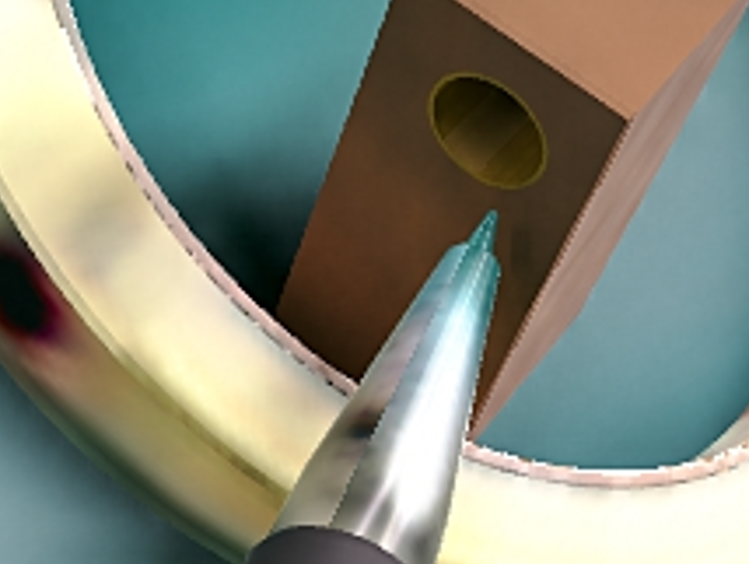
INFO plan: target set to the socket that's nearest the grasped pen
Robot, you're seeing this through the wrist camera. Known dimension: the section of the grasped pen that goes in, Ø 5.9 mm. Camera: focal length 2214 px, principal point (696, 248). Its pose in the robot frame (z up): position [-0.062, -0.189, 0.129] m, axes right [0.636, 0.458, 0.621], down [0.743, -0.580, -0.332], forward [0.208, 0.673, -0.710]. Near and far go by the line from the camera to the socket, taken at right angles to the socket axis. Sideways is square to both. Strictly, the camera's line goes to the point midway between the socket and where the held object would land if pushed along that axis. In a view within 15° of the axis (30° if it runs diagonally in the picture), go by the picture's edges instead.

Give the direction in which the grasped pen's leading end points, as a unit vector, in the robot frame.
[-0.24, 0.97, -0.10]

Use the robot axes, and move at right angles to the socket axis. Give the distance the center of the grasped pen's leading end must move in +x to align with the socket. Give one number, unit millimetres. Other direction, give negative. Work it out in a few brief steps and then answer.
Move right ≈ -3.5 mm, along [0.99, 0.00, 0.16]
Move away from the camera ≈ -1.7 mm, along [0.16, 0.00, -0.99]
x: -3.5 × 0.99 + -1.7 × 0.16 = -3.7 mm
Answer: -3.7

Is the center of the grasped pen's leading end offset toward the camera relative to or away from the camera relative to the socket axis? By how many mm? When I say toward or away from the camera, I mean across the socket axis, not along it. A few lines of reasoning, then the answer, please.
Leading end at (493, 214), socket at (487, 131)
Gap along the axis ≈ 2.9 mm
Pushed straight in, it lands at (518, 186)
Its miss has a component of 19.4 px away from the camera
Scale that way ≈ 11.2 px/mm
Offset = 19.4 / 11.2 = 1.7 mm
Answer: Away, 1.7 mm

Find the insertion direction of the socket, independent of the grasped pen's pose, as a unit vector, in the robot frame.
[0.00, 1.00, 0.00]

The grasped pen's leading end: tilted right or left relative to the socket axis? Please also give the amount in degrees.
Left, 15 degrees
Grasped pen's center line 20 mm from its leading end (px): (381, 483)
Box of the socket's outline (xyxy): [432, 76, 543, 184]
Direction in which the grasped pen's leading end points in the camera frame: [0.23, -0.71, 0.67]
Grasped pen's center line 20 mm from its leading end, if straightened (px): (292, 434)
